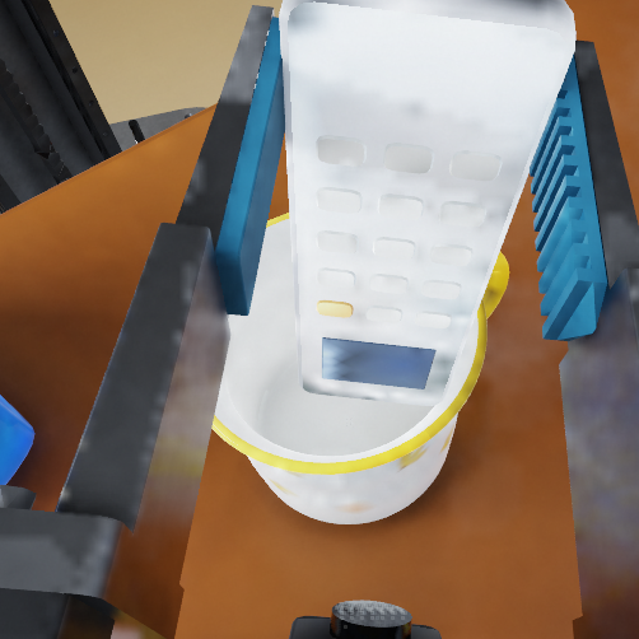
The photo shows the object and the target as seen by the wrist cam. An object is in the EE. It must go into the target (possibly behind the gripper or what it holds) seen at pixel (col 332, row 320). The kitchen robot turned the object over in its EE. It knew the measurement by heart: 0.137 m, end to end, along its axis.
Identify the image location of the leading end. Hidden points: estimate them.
(371, 384)

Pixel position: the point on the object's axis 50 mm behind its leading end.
(384, 299)

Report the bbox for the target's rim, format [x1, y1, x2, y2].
[187, 209, 476, 460]

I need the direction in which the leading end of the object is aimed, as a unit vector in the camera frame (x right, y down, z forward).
[-0.07, 0.56, 0.82]

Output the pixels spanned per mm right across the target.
3.0

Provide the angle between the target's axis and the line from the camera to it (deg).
31.1 degrees

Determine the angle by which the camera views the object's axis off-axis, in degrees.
25.2 degrees

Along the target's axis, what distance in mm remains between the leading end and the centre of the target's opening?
2 mm

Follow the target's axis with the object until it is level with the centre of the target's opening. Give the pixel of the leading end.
(372, 387)

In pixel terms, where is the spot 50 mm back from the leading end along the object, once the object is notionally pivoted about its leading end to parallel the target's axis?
(362, 298)

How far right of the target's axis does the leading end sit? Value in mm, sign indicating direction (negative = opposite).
9

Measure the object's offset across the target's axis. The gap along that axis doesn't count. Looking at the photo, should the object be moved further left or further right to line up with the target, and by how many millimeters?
Further left, 9 mm

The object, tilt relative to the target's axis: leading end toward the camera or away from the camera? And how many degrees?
Away, 1.3 degrees

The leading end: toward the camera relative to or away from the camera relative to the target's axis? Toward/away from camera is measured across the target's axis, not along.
Toward

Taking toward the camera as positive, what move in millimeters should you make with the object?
-27 mm
